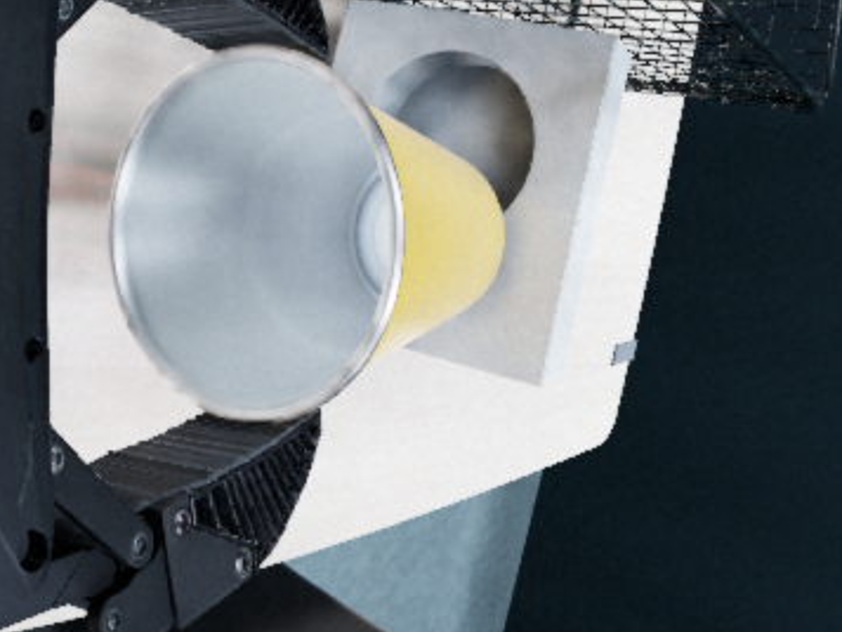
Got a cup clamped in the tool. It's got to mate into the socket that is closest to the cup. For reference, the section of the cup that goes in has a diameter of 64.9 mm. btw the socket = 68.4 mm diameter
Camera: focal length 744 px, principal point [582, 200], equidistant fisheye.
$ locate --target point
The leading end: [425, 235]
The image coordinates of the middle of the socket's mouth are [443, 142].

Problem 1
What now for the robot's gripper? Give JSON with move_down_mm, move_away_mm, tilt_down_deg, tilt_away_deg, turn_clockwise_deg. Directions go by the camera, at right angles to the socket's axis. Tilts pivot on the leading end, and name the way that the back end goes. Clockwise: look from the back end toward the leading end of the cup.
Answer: {"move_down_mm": -33.7, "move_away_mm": 0.0, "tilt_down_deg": 0, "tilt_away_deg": 0, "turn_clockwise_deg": 0}
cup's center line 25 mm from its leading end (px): [395, 234]
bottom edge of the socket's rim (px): [428, 236]
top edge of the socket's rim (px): [459, 50]
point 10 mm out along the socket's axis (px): [432, 139]
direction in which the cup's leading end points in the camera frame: [0.20, 0.05, 0.98]
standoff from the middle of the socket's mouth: 2.7 mm
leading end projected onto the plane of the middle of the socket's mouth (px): [428, 235]
